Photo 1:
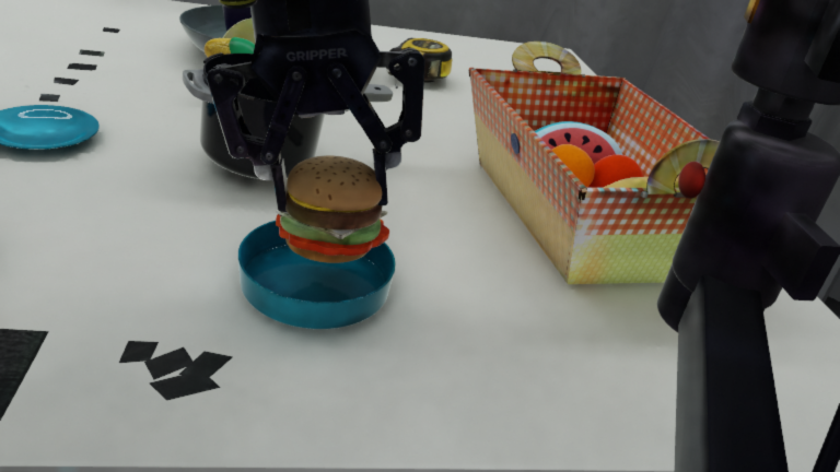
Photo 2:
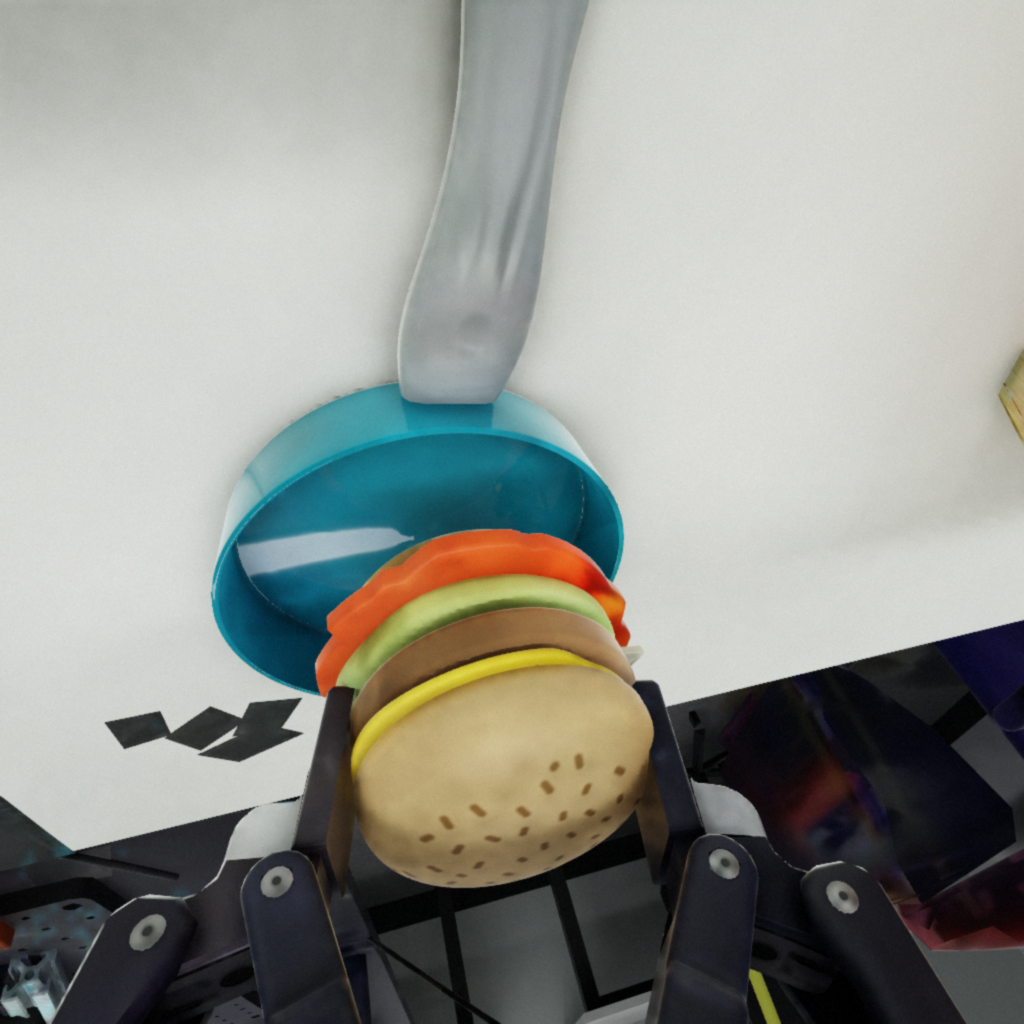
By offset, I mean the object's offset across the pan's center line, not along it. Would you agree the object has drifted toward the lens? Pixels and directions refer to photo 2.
Yes

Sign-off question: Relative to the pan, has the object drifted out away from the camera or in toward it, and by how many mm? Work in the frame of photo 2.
In toward the camera, 1.4 mm

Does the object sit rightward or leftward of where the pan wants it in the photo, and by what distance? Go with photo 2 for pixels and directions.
Rightward, 6.3 mm

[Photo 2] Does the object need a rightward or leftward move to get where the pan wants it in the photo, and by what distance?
Leftward, 6.3 mm

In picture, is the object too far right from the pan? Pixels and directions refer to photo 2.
Yes

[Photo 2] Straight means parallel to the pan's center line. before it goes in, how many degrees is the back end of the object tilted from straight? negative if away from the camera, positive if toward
+5°
